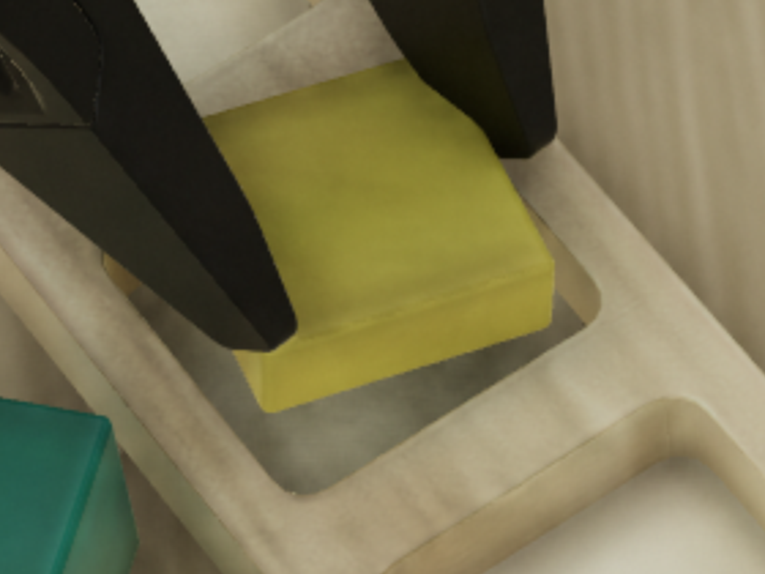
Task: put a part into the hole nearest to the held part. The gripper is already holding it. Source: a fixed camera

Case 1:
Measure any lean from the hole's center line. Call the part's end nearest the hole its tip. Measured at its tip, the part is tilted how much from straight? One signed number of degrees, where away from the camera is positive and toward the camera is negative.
-5°
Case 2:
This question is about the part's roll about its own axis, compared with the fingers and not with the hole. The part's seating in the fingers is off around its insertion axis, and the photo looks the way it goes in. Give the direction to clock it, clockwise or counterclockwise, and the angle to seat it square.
counterclockwise, 22°
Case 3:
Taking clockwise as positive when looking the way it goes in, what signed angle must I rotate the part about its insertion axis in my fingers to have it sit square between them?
-22°
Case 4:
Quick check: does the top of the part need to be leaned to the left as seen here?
Yes.
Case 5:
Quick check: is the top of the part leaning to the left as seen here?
No.
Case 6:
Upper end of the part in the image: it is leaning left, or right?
right
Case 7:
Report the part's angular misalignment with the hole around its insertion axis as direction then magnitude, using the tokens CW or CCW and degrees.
CW 12
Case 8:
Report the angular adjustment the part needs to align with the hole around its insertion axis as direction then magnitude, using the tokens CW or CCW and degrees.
CCW 12
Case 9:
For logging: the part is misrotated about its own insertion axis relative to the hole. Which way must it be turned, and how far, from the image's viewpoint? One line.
counterclockwise 12 degrees
